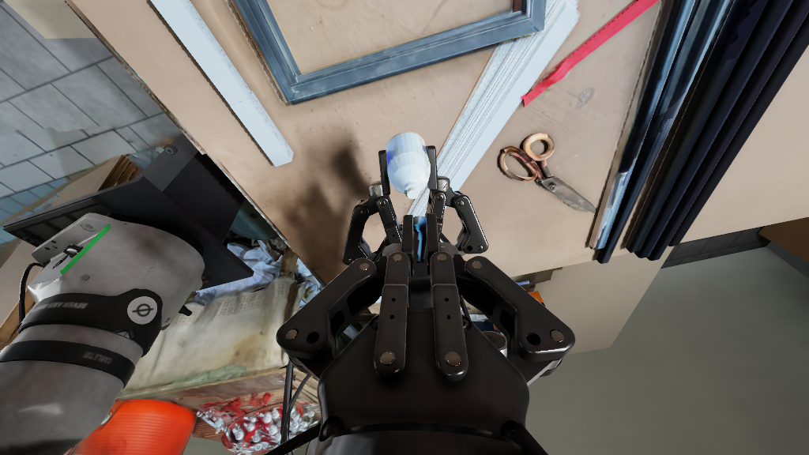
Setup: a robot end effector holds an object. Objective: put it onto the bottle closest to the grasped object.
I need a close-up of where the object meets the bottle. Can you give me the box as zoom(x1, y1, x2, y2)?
zoom(340, 160, 460, 280)
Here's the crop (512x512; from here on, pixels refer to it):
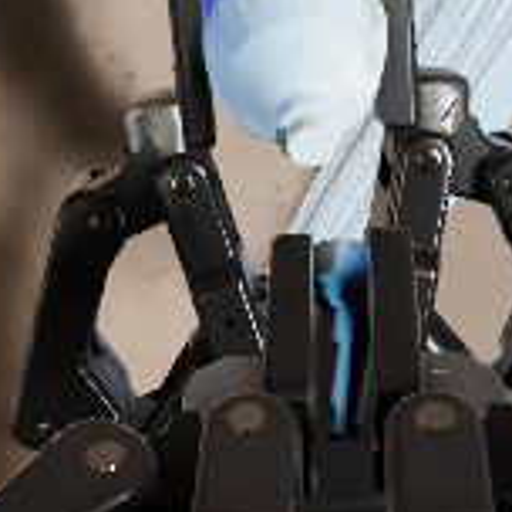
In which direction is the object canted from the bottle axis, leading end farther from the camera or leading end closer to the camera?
closer
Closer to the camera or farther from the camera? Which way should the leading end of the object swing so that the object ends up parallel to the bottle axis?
farther
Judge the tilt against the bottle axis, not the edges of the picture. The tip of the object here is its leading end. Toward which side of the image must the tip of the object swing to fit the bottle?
Left
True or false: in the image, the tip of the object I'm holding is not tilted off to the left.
True
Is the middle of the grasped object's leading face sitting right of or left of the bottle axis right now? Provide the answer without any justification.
right
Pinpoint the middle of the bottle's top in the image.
[312, 146]
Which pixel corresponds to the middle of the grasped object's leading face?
[340, 260]
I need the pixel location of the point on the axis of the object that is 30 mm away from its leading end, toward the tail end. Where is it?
[333, 427]
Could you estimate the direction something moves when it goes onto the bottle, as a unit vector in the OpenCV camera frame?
[-0.08, -0.70, 0.71]
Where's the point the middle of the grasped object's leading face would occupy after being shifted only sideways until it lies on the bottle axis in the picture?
[331, 262]
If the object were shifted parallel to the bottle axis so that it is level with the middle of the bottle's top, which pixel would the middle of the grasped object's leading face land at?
[321, 145]
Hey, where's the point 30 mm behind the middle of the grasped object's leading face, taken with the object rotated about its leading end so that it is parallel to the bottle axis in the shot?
[364, 400]
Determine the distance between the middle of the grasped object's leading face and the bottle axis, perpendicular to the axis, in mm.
1.6 mm
